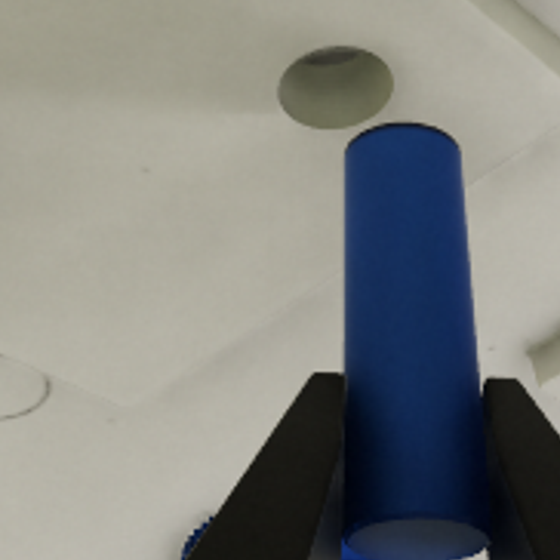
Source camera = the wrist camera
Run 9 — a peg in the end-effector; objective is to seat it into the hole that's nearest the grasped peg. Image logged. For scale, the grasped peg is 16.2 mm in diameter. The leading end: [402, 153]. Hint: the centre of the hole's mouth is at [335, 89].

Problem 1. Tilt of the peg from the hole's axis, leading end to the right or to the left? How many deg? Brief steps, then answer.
Leading end at [402, 153]
30 mm back along its center line: [410, 367]
If it were straight, that would be at [440, 347]
The difference has a component of 32.1 px to the left
At about 8.44 px/mm, that's 32.1 / 8.44 = 3.8 mm
Its tail end leans asin(3.8 / 30) = 7° that way, so its leading end points to the right
So: Right, 7°
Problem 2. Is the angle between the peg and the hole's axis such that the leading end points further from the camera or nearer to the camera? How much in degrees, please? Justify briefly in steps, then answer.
If it were straight, the peg would be seen about 49° from end-on
It's seen about 57° from end-on
Its tail end leans 57 - 49 = 8° further from the camera, so its leading end points nearer to the camera
So: Nearer, 8°
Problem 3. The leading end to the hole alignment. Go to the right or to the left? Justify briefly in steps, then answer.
Leading end at [402, 153], hole at [335, 89]
Gap along the axis ≈ 12.4 mm
Pushed straight in, it lands at [389, 89]
Its miss has a component of 53.1 px to the right
Scale that way ≈ 6.84 px/mm
Offset = 53.1 / 6.84 = 7.8 mm
So: Left
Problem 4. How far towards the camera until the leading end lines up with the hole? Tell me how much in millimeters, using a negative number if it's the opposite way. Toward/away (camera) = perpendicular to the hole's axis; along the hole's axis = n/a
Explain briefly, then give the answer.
Leading end at [402, 153], hole at [335, 89]
Gap along the axis ≈ 12.4 mm
Pushed straight in, it lands at [389, 89]
Its miss has a component of 8.7 px further from the camera
Scale that way ≈ 4.83 px/mm
Offset = 8.7 / 4.83 = 1.8 mm
So: 1.8
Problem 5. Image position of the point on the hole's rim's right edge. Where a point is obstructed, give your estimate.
[393, 80]
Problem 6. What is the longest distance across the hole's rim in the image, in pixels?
115 px
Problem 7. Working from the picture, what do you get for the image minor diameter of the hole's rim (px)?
81 px
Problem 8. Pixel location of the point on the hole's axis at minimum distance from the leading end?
[345, 154]
